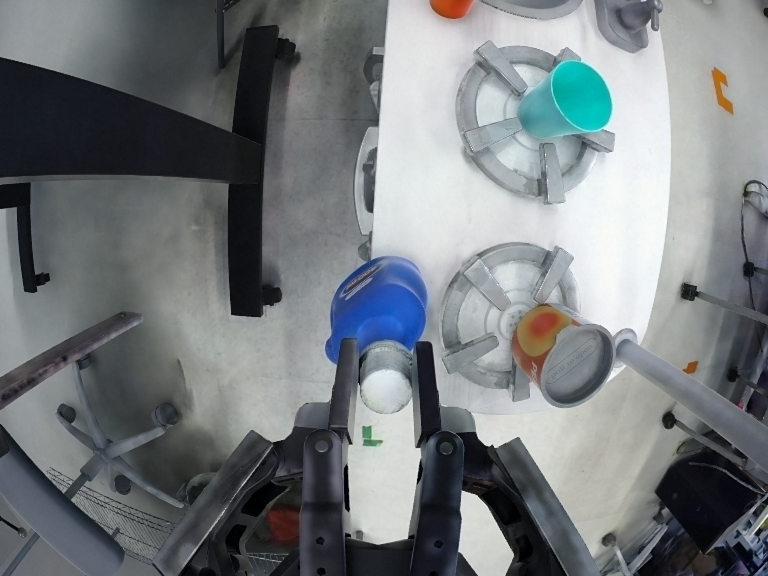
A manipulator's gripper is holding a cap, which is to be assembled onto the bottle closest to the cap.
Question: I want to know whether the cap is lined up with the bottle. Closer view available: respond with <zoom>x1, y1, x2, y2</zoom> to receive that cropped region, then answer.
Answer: <zoom>340, 320, 450, 430</zoom>
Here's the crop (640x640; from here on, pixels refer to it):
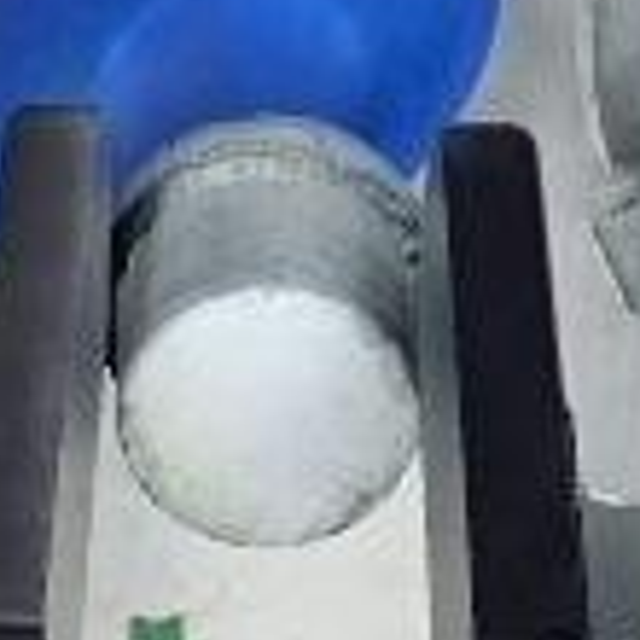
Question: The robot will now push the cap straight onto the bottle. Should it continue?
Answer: Not yet. Tilt the cap's tail end 4 deg to the far side, pivoting on its leading end. Shift the cap 5 mm left. Then guide it straight on.
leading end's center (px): (265, 269)
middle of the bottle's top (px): (200, 164)
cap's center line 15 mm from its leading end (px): (267, 358)
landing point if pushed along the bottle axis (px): (259, 157)
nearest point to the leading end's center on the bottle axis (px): (199, 276)
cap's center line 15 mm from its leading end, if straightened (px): (271, 370)
